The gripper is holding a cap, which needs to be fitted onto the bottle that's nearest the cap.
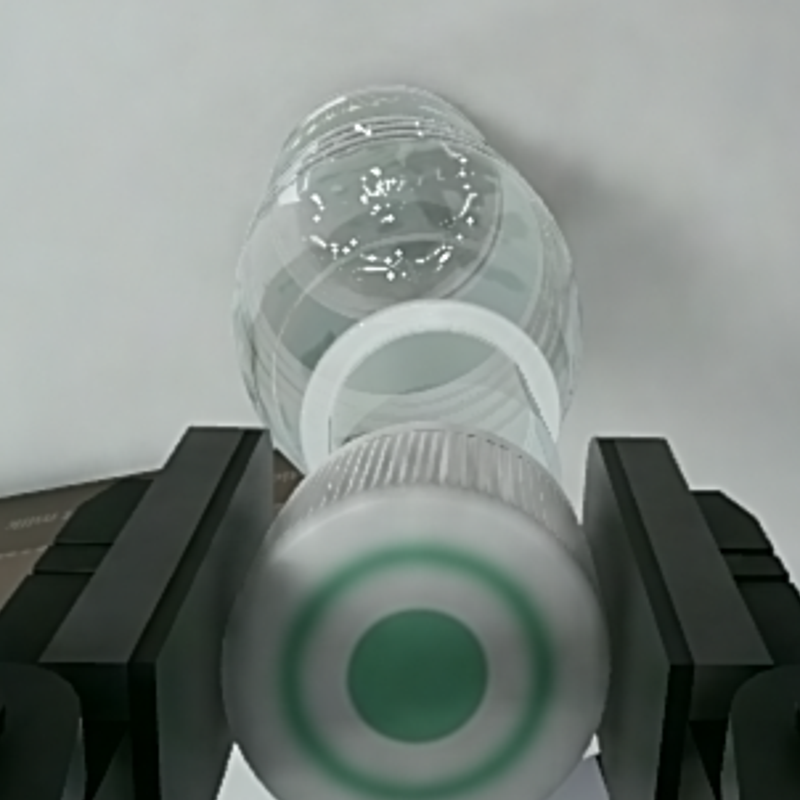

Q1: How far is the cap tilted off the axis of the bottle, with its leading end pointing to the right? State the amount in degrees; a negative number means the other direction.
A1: 6

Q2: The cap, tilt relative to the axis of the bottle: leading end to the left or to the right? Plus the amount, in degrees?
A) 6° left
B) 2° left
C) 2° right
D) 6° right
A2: D

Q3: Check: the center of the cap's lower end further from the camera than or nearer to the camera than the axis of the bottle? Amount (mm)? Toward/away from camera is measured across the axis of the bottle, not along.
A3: Further, 0.9 mm

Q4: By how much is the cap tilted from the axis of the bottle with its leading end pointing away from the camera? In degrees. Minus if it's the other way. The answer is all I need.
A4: 10

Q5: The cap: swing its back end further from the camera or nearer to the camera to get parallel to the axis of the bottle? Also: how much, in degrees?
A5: Further, 10°

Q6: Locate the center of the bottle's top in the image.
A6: [447, 492]

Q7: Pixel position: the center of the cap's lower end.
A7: [429, 575]

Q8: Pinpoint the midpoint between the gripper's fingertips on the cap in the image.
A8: [427, 557]

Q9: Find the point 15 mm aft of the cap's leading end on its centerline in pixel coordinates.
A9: [421, 648]

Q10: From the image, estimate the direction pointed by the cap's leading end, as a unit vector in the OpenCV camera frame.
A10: [-0.08, -0.11, 0.99]

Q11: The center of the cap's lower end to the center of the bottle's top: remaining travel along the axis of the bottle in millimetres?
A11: 13.9 mm

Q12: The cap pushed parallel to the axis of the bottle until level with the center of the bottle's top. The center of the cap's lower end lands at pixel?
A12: [418, 506]

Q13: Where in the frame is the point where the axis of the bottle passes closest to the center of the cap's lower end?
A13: [462, 559]
